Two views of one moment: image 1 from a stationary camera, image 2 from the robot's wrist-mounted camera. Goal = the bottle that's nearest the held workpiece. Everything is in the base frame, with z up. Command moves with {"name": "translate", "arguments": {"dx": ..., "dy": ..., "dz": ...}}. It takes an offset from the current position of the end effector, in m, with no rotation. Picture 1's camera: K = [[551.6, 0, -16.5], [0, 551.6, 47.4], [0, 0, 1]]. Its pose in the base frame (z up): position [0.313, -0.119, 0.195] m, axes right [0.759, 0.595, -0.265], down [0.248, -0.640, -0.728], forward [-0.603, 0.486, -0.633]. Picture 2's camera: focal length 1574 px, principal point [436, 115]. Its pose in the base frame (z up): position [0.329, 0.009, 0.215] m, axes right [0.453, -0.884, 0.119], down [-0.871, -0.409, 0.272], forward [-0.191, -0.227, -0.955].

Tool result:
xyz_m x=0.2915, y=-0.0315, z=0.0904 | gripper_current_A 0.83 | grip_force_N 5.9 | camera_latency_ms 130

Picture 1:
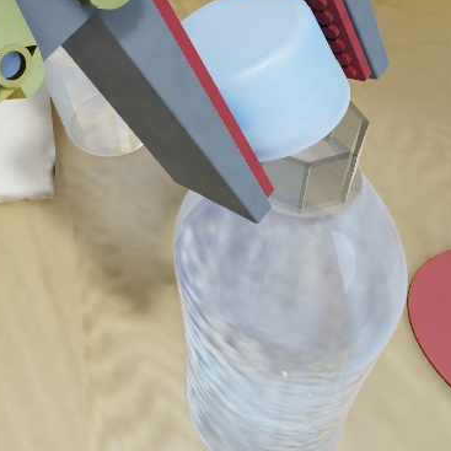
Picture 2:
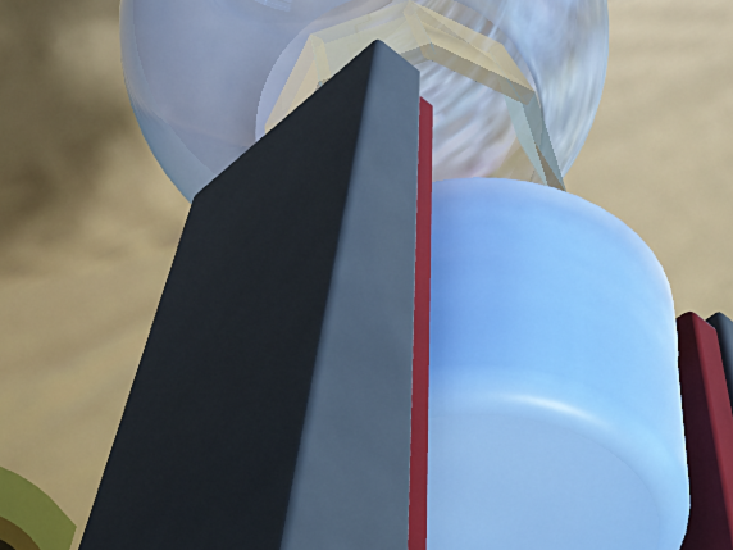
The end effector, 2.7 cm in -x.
{"name": "translate", "arguments": {"dx": -0.0270, "dy": 0.0000, "dz": 0.0000}}
